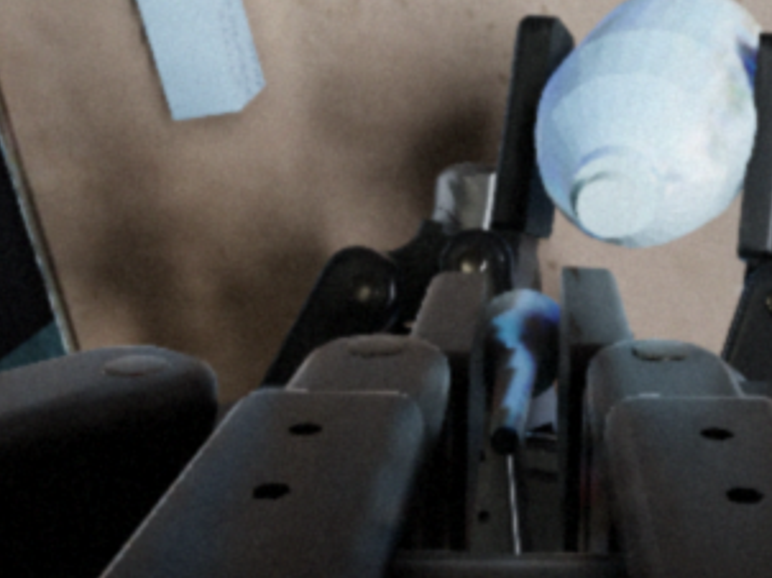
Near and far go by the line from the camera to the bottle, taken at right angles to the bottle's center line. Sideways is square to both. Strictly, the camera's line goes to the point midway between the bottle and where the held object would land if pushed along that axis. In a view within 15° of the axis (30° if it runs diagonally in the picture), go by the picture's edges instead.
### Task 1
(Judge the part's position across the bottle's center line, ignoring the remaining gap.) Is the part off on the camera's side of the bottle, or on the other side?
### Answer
the other side

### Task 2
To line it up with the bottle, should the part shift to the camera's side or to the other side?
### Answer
the camera's side

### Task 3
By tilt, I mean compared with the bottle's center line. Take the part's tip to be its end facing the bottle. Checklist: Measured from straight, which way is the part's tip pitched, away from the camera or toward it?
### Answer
The tip is pitched 17° away from the camera.

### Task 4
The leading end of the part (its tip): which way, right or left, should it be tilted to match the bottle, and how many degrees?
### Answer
Right, 5°

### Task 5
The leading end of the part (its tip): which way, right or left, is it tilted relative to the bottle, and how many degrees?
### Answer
Left, 5°

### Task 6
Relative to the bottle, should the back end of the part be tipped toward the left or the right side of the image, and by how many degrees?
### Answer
Toward the left side, 5 degrees

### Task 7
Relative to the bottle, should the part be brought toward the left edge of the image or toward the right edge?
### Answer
It should be brought toward the right edge.

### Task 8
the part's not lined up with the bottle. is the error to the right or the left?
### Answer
to the left
